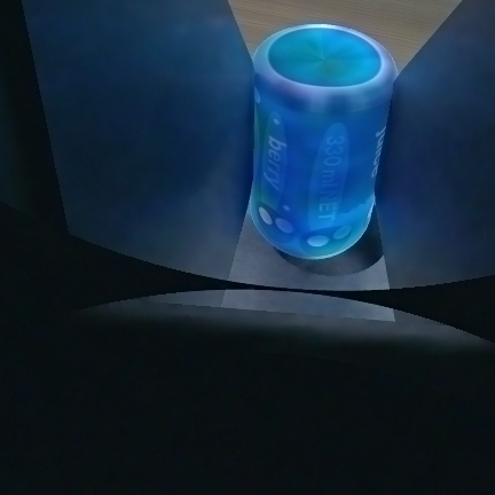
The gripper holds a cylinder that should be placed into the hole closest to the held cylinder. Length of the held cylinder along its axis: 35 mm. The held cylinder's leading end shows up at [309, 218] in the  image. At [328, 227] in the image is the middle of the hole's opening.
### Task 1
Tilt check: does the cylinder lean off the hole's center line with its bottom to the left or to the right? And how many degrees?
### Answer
0°
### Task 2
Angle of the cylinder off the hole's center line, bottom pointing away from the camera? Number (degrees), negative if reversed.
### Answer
5
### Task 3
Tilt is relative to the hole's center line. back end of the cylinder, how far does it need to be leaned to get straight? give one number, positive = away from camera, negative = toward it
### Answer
+5°
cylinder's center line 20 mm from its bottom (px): [318, 134]
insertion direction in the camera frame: [-0.05, 0.78, 0.62]
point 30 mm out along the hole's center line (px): [346, 87]
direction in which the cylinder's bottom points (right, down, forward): [-0.05, 0.72, 0.69]
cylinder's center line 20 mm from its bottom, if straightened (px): [318, 127]
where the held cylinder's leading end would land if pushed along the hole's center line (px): [309, 225]
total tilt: 5°
